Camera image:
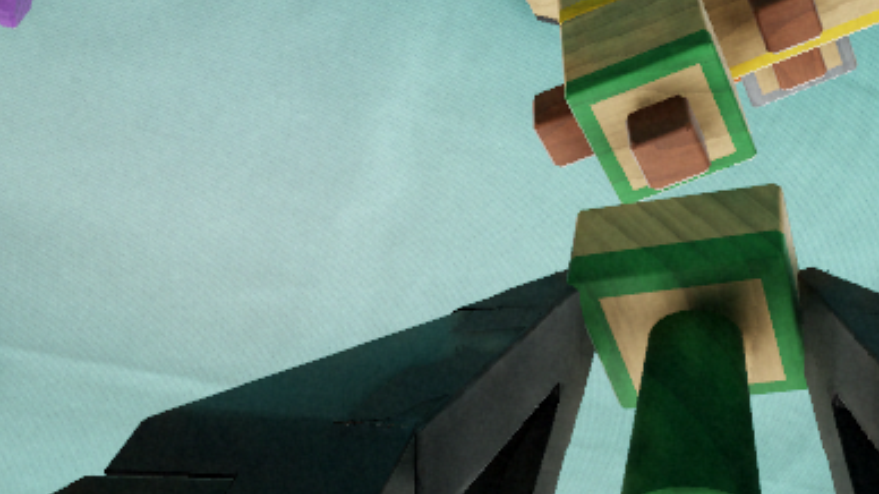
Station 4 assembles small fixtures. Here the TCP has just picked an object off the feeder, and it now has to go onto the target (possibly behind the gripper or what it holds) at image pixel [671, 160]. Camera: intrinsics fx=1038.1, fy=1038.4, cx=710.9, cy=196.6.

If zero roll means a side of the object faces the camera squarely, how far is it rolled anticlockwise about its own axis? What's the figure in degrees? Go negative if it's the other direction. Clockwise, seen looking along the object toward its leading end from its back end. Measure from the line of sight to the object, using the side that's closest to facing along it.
13
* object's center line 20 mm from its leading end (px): [695, 363]
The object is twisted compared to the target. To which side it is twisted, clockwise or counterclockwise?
Clockwise
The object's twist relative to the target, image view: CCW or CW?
CW
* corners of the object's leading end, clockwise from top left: [575, 206], [780, 177], [809, 315], [627, 337]
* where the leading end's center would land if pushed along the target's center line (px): [667, 119]
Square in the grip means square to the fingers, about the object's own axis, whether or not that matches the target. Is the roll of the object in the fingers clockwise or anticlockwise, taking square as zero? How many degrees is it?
12 degrees anticlockwise
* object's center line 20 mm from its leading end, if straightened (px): [717, 353]
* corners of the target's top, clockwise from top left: [629, 148], [690, 124], [712, 172], [653, 195]
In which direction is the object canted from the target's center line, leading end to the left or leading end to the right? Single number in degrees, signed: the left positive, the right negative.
-10
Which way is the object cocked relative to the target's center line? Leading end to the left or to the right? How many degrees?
10 degrees right
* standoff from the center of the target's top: 42 mm
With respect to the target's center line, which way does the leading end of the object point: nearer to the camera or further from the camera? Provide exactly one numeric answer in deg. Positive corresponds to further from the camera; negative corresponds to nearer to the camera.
-4
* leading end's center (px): [698, 263]
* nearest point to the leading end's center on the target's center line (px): [702, 307]
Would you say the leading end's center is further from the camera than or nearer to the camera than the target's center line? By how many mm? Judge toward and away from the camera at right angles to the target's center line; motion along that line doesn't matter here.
10 mm nearer
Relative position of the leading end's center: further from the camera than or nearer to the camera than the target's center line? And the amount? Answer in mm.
10 mm nearer
